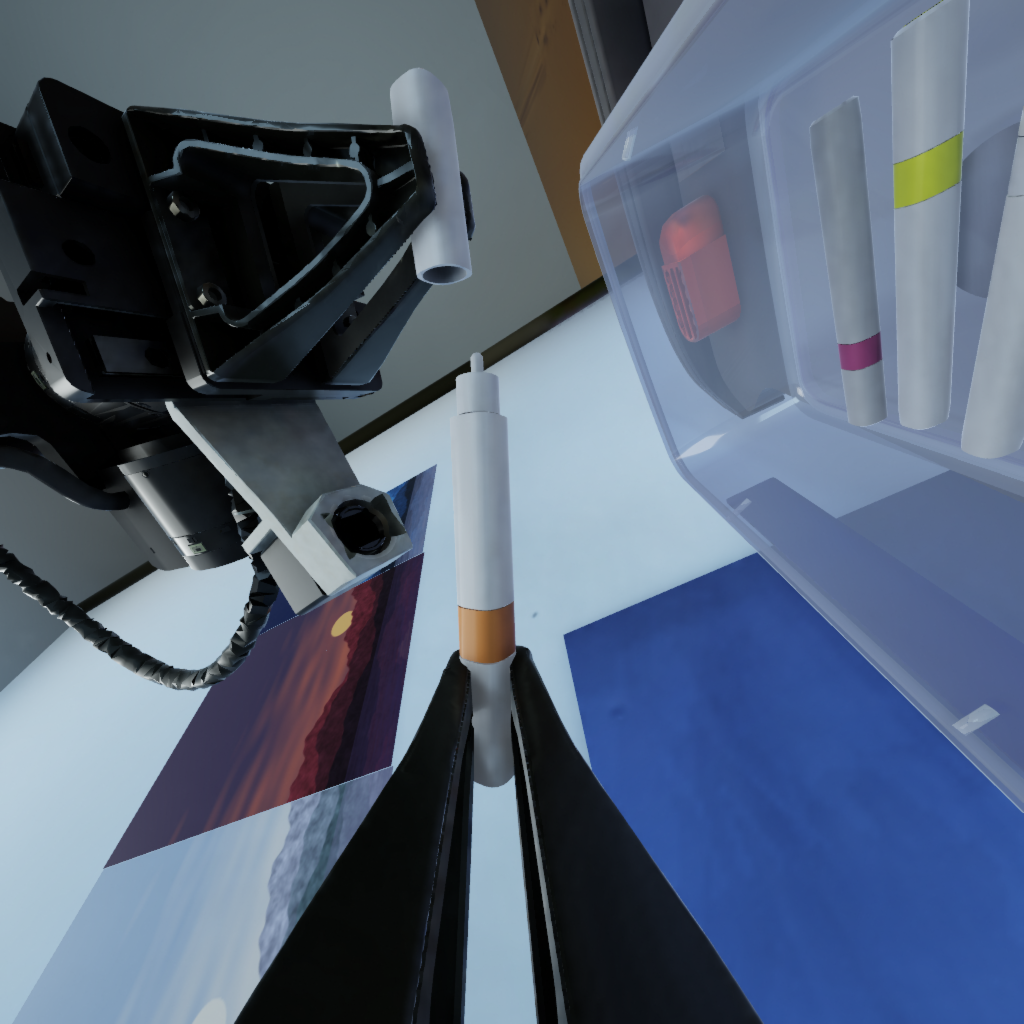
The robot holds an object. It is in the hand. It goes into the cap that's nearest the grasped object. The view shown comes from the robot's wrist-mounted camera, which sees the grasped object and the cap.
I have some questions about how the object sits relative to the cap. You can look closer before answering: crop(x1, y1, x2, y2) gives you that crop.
crop(280, 90, 670, 480)
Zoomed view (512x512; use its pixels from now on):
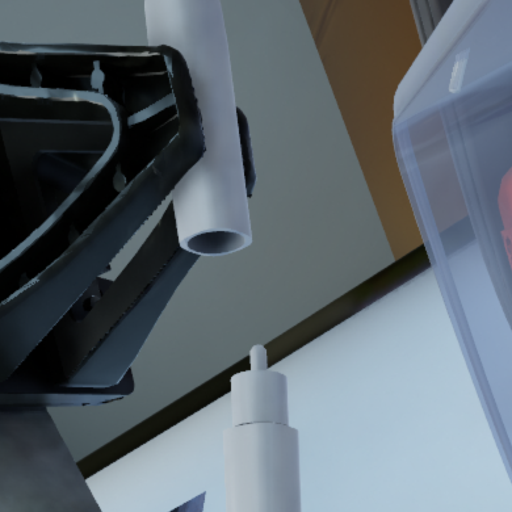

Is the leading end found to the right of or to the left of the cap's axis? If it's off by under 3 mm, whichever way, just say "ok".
Right

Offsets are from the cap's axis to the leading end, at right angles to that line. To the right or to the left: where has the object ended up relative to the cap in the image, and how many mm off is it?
To the right, 5.1 mm

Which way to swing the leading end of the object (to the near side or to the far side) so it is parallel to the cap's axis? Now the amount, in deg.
12° to the near side

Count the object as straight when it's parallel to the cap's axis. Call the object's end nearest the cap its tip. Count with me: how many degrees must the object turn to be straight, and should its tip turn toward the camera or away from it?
12 degrees, toward the camera.

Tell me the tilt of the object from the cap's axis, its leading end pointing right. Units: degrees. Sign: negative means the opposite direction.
5

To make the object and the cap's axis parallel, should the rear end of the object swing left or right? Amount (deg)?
5° right

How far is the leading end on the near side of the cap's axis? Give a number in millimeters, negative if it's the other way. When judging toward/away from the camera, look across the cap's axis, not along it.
10.3

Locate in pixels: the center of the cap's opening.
(216, 242)

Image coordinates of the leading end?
(258, 345)

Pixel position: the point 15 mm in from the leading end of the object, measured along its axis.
(261, 428)

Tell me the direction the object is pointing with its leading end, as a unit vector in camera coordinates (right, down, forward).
[-0.04, -1.00, -0.03]

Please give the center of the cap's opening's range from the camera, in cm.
11.1 cm

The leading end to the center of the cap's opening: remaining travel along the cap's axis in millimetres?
20.5 mm

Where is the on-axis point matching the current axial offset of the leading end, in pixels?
(232, 356)
